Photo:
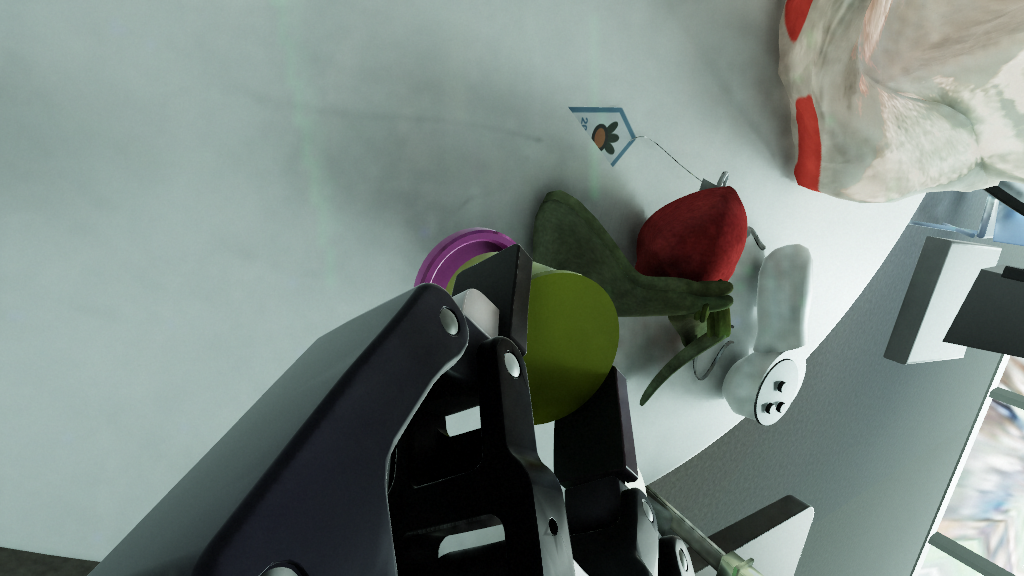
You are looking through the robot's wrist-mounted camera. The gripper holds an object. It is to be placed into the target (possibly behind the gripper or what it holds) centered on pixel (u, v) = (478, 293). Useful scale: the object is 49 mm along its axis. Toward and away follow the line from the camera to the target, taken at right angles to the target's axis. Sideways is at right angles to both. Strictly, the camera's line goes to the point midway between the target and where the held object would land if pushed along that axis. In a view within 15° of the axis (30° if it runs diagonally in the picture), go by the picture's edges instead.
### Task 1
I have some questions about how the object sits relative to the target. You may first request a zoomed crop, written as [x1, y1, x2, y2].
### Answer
[350, 140, 670, 460]
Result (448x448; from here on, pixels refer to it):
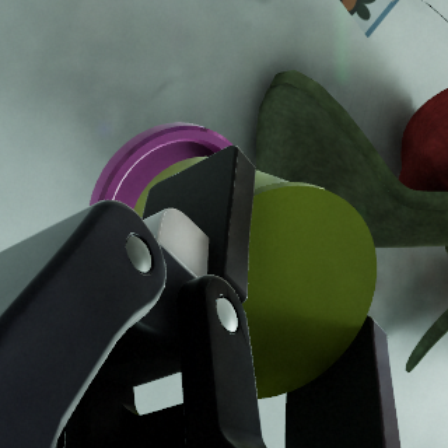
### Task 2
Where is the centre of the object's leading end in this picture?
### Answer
(195, 224)
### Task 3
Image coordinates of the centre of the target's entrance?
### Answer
(179, 215)
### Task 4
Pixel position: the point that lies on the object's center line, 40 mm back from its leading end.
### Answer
(265, 284)
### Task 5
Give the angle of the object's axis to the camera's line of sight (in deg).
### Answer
30°
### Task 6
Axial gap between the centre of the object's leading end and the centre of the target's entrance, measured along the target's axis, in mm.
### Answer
12.3 mm
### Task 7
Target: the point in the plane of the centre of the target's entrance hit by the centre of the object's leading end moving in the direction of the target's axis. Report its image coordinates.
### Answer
(172, 209)
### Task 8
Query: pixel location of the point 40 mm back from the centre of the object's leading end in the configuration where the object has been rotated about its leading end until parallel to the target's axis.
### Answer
(289, 283)
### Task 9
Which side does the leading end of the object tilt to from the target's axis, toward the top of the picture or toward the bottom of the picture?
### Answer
Up
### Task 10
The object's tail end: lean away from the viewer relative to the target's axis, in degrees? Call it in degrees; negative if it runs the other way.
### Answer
-8
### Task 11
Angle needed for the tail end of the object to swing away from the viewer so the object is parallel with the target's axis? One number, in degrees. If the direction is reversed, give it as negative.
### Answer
8
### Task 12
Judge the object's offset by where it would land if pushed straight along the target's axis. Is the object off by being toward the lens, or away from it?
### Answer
Toward the lens, 3.0 mm.
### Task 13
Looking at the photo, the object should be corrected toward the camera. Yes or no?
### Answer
No
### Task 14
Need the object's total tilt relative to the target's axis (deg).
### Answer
9°
